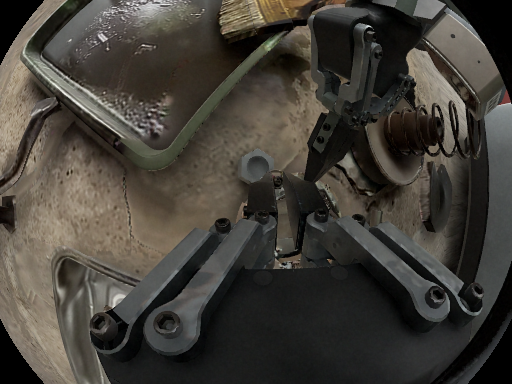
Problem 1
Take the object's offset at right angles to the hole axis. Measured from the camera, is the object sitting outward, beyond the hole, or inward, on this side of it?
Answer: Outward
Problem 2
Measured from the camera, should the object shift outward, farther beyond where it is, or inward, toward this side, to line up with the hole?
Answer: Inward
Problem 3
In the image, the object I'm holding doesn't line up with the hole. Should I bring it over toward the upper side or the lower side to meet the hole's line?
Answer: upper
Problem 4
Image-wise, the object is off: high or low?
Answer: Low
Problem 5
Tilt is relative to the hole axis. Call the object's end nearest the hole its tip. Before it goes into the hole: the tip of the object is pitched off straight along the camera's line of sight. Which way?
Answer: Away from the lens
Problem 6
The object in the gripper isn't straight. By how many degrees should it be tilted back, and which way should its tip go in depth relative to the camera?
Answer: 15°, tip toward the camera
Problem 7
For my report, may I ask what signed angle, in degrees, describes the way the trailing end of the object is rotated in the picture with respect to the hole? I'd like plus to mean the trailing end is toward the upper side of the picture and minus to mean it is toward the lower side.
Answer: -16°
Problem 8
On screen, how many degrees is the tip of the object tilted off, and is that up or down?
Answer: 16°, up
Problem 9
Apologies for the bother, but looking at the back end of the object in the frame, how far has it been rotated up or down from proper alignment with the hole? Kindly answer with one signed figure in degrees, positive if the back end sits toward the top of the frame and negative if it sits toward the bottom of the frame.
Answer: -16°
